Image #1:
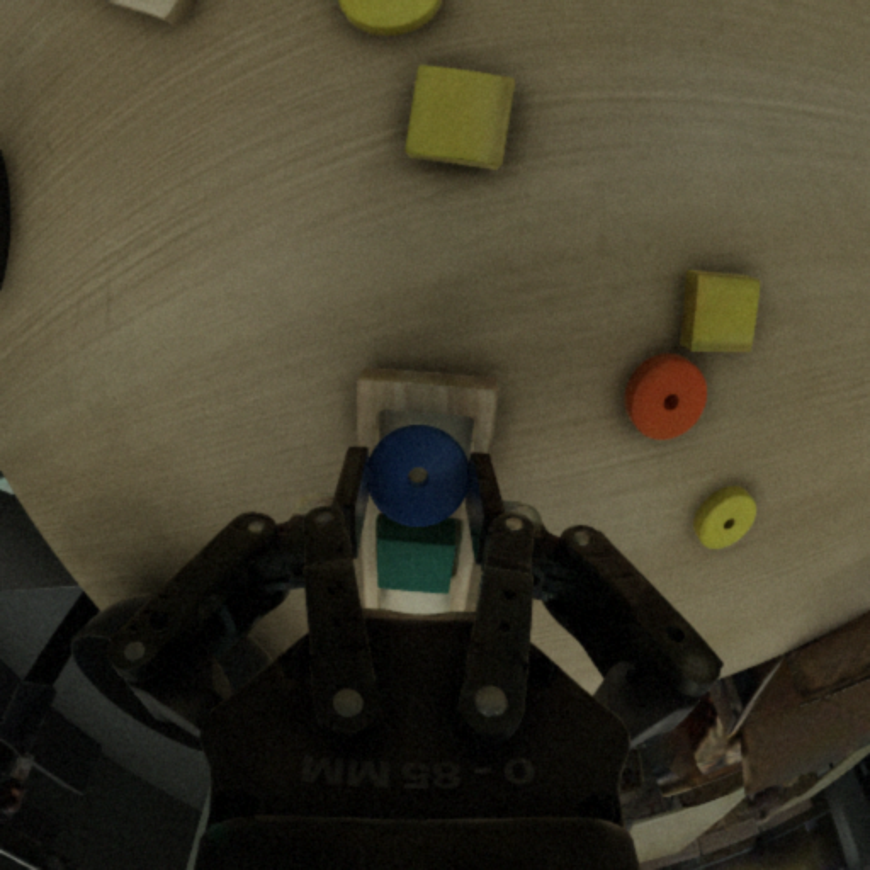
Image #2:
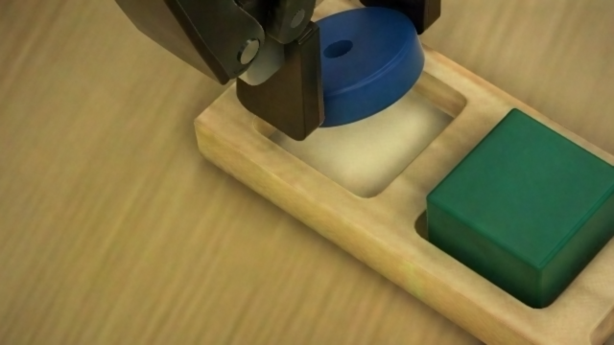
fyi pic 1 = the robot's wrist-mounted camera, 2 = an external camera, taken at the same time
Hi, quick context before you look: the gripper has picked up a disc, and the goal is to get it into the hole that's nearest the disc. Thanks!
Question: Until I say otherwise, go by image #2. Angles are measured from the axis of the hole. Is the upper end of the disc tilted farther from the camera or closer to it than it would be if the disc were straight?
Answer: farther

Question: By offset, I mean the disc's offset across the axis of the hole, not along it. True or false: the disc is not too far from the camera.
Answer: True

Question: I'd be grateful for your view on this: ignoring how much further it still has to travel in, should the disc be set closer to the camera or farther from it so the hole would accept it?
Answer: farther

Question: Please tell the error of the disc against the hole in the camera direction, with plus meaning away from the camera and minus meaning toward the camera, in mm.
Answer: -1 mm

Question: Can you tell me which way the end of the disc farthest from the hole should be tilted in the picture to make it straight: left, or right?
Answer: Right

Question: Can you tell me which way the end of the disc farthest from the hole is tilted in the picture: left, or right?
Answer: Left

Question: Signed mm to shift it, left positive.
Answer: -1 mm

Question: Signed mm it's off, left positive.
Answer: 1 mm
